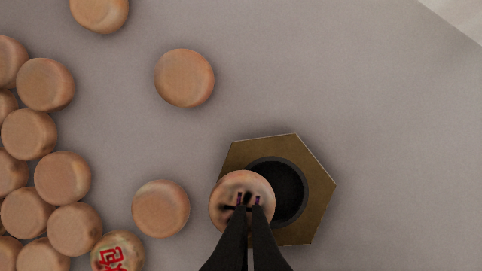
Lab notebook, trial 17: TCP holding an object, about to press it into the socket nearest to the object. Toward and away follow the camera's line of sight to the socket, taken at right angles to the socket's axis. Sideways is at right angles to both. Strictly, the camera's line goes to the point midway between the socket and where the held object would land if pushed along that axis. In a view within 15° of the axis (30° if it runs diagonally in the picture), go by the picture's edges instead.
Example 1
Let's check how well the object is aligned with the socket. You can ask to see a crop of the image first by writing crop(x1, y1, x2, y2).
crop(140, 51, 360, 271)
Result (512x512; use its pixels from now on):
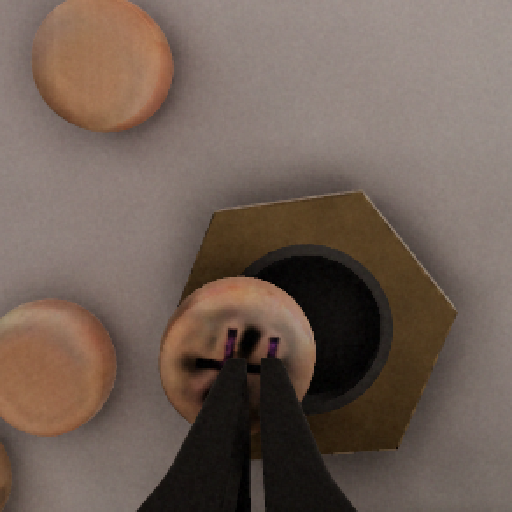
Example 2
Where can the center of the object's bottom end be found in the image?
(237, 345)
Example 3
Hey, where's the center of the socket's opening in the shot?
(304, 330)
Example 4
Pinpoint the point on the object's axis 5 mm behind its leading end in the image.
(236, 355)
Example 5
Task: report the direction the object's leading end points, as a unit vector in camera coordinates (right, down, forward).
[0.03, -0.14, 0.99]
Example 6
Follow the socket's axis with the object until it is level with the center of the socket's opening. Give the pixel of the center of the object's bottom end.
(243, 336)
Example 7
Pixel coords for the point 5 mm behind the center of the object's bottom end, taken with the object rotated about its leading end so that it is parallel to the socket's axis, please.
(232, 352)
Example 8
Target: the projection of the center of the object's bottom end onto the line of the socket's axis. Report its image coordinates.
(301, 338)
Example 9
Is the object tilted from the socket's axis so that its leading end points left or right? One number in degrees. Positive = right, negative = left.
-9
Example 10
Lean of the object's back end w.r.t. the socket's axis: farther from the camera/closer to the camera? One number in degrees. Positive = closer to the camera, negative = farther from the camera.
0
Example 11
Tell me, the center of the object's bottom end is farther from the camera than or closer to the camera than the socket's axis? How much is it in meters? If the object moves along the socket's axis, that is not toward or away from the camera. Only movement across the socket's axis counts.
0.007 m farther
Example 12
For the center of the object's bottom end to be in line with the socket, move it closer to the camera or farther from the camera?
closer
